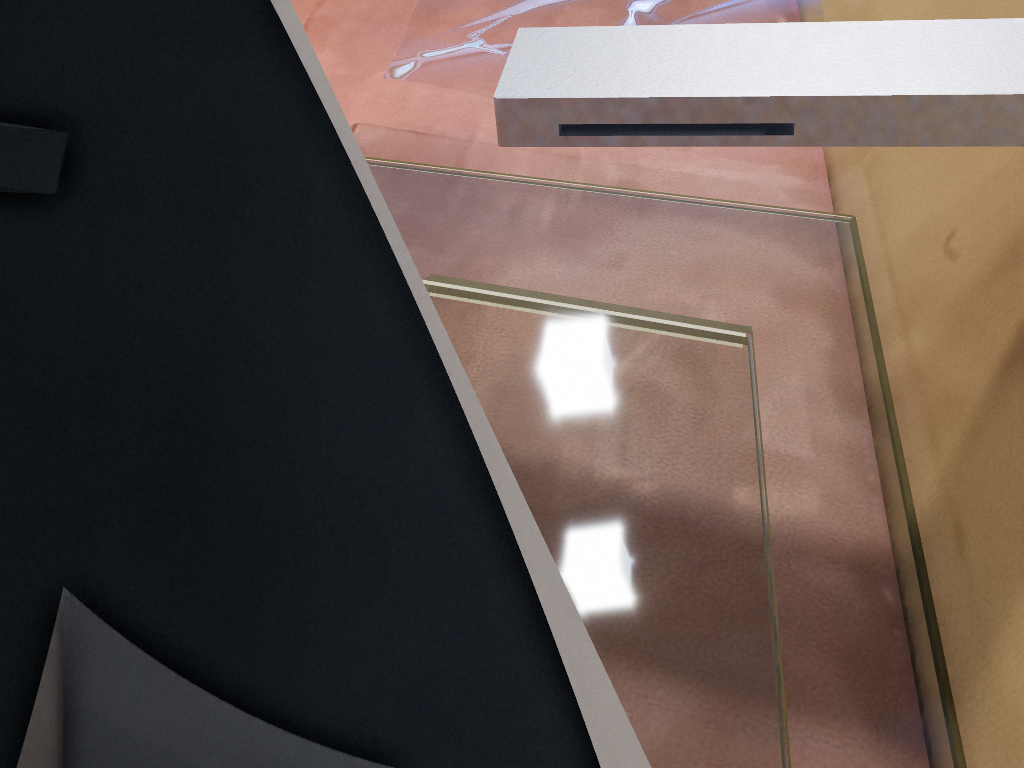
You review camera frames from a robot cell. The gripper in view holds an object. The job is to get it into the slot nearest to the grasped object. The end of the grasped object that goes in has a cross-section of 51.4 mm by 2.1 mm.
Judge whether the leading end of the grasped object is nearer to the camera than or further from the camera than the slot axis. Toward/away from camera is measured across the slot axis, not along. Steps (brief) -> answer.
Leading end at [587, 302], slot at [674, 129]
Gap along the axis ≈ 91.4 mm
Pushed straight in, it lands at [629, 55]
Its miss has a component of 69.5 px nearer to the camera
Scale that way ≈ 4.25 px/mm
Offset = 69.5 / 4.25 = 16.4 mm
Answer: Nearer
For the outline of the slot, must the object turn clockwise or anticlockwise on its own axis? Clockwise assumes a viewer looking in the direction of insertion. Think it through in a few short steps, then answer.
Across its leading end, its midline runs from [426, 278] to [749, 327]
Matched to the slot, that would run from [427, 302] to [754, 303]
So it's rolled about 10° clockwise
Answer: Anticlockwise
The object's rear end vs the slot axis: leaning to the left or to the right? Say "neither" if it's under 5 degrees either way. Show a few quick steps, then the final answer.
Leading end at [587, 302]
30 mm back along its center line: [572, 435]
If it were straight, that would be at [564, 434]
The difference has a component of 7.4 px to the right
At about 7.5 px/mm, that's 7.4 / 7.5 = 1.0 mm
Its rear end leans asin(1.0 / 30) = 2° that way, so its leading end points to the left
Answer: neither
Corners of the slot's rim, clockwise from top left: [558, 124], [794, 123], [793, 135], [559, 136]
